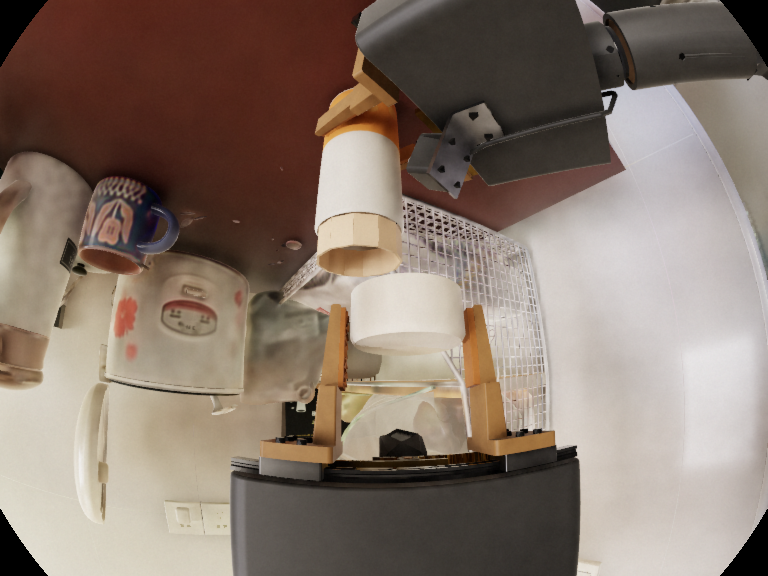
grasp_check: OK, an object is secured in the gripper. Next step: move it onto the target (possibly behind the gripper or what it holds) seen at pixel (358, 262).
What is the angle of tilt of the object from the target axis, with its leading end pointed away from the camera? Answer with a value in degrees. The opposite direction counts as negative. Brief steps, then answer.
If it were straight, the object would be seen about 75° from end-on
It's seen about 68° from end-on
Its back end leans 75 - 68 = 7° towards the camera, so its leading end points away from the camera
Answer: 7
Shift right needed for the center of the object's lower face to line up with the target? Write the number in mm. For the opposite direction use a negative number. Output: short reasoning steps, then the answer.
Leading end at [406, 296], target at [358, 262]
Gap along the axis ≈ 24.9 mm
Pushed straight on, it lands at [404, 248]
Its miss has a component of 45.5 px right
Scale that way ≈ 1.92 px/mm
Offset = 45.5 / 1.92 = 23.7 mm
Answer: -23.7
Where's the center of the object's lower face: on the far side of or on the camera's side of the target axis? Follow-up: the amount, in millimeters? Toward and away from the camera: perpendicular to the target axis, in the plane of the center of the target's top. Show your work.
Leading end at [406, 296], target at [358, 262]
Gap along the axis ≈ 24.9 mm
Pushed straight on, it lands at [404, 248]
Its miss has a component of 13.9 px towards the camera
Scale that way ≈ 0.75 px/mm
Offset = 13.9 / 0.75 = 18.5 mm
Answer: camera's side, 18.5 mm
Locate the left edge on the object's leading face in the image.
[351, 297]
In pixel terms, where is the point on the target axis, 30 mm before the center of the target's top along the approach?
[358, 316]
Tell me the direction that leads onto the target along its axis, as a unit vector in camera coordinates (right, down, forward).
[-0.02, -0.96, 0.29]
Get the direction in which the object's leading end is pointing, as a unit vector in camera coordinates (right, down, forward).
[-0.01, -0.92, 0.40]
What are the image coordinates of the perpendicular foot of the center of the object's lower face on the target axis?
[358, 307]
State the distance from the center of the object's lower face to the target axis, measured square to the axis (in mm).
30.0 mm
